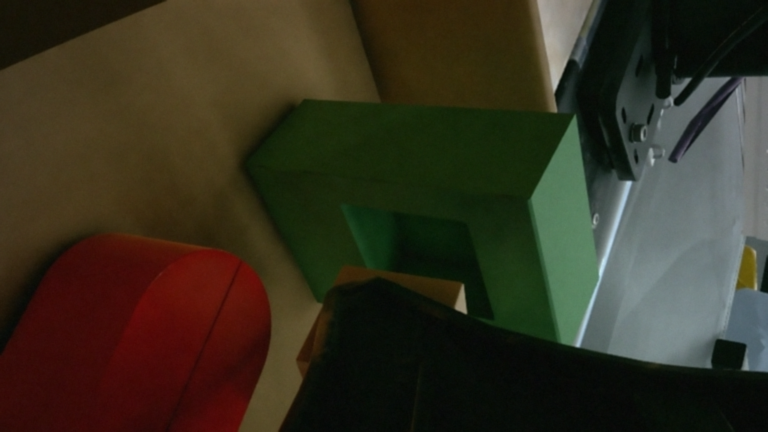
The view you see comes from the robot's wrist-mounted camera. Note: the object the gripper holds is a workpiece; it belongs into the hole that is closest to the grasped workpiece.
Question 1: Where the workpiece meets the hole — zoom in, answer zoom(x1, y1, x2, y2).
zoom(240, 92, 580, 432)
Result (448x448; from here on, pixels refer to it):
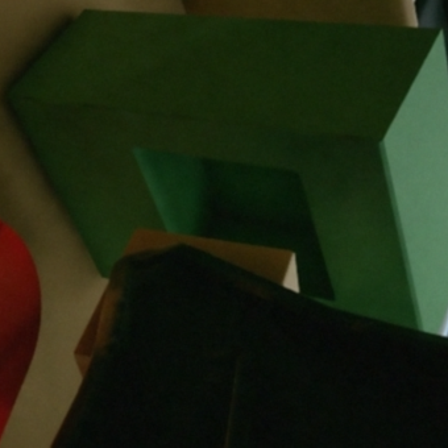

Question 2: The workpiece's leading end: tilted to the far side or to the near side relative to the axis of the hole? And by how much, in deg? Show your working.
If it were straight, the workpiece would be seen about 60° from end-on
It's seen about 54° from end-on
Its back end leans 60 - 54 = 6° to the near side, so its leading end points to the far side
Answer: 6° to the far side

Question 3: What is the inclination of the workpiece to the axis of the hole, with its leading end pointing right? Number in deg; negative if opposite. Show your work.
Leading end at (223, 290)
10 mm back along its center line: (207, 332)
If it were straight, that would be at (199, 331)
The difference has a component of 6.9 px right
At about 5.44 px/mm, that's 6.9 / 5.44 = 1.3 mm
Its back end leans asin(1.3 / 10) = 7° that way, so its leading end points left
Answer: -7

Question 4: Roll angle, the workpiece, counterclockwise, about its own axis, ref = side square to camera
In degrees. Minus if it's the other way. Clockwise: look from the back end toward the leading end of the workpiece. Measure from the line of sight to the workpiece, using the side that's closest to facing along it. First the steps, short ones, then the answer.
Across its leading end, its midline runs from (149, 278) to (301, 304)
Square to the camera, that would run from (149, 260) to (298, 321)
So it's rolled about 21° counterclockwise
Answer: 21

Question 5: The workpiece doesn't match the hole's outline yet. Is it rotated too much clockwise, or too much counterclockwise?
It's rotated too much clockwise.

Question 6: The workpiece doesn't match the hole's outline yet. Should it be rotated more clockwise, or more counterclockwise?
It should be rotated more counterclockwise.

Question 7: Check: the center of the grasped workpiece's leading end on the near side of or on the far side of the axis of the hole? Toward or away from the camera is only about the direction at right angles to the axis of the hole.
Far side

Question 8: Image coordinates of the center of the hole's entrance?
(234, 225)

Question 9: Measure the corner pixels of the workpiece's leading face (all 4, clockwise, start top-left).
(135, 225), (295, 249), (307, 353), (162, 326)

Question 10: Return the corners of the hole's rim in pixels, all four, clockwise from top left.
(131, 147), (298, 171), (336, 302), (183, 268)

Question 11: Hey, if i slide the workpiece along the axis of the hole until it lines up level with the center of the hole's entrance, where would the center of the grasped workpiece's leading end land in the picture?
(251, 243)
